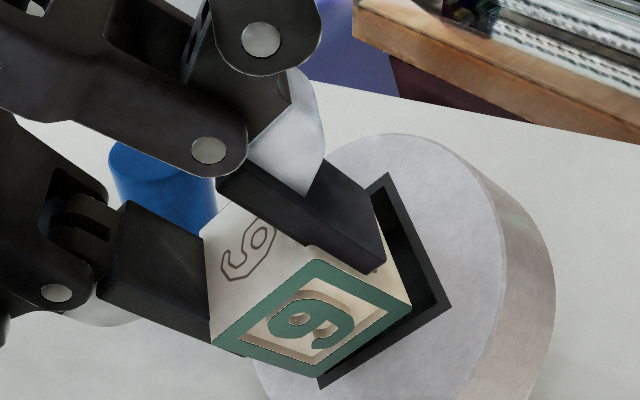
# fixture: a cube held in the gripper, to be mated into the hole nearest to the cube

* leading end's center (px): [345, 290]
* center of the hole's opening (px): [355, 277]
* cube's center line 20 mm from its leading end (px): [284, 260]
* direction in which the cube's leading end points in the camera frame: [0.68, 0.41, 0.62]
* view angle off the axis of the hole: 39°
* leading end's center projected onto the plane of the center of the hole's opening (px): [355, 293]

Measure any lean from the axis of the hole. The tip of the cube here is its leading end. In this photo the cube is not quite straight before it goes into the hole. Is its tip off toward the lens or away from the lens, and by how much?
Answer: Toward the lens, 6°

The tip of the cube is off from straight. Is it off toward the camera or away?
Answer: toward

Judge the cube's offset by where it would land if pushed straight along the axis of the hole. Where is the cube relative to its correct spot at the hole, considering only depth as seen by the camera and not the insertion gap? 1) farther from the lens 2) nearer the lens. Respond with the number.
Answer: 2

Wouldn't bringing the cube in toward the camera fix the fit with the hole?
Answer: No

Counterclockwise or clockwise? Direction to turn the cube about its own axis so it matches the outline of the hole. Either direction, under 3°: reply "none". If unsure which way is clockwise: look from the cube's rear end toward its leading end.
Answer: none

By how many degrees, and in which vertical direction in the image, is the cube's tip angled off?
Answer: 5° down

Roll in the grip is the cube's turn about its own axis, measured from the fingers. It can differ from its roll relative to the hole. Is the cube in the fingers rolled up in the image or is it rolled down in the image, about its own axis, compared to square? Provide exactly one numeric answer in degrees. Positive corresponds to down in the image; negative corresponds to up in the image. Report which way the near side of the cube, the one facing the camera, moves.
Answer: -2

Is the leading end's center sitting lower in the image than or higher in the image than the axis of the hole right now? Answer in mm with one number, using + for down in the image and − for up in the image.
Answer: 3.5
